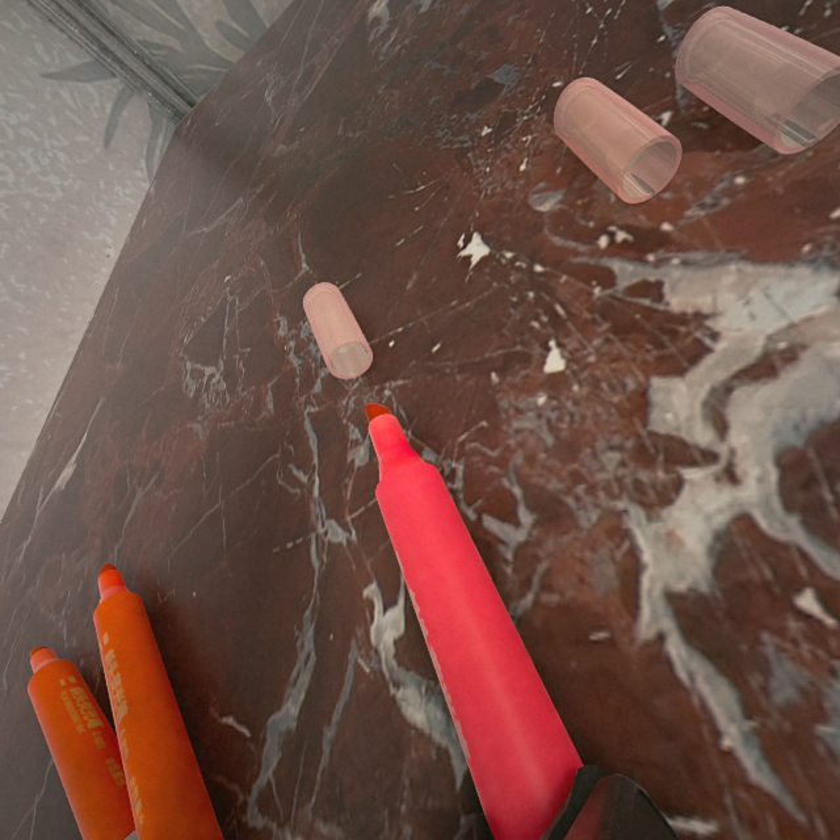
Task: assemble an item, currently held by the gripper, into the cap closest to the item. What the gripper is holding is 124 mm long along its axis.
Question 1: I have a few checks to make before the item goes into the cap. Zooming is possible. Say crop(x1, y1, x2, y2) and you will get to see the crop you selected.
crop(230, 300, 460, 530)
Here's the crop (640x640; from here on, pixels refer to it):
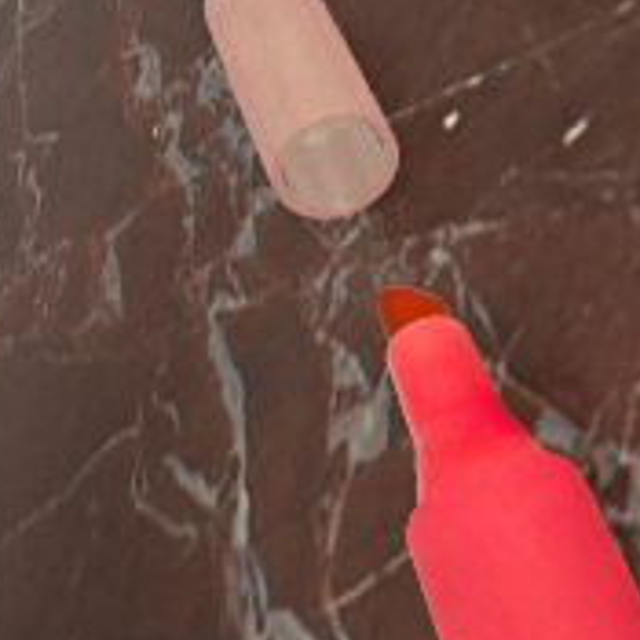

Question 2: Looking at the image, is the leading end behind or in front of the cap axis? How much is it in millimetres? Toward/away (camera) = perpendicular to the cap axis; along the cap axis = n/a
in front, 4.7 mm
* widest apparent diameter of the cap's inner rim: 104 px
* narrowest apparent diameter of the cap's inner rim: 80 px
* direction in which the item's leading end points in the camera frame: [-0.34, -0.67, 0.66]
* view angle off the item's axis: 45°
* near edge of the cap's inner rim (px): [318, 129]
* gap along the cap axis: 26.2 mm

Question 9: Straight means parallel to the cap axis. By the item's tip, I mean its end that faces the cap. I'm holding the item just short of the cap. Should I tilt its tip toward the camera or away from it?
Toward the camera.

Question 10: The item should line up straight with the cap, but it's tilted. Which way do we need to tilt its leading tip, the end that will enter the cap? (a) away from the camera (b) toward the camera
b

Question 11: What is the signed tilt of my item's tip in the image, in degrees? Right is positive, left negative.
2°
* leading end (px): [405, 295]
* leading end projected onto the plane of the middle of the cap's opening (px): [330, 132]
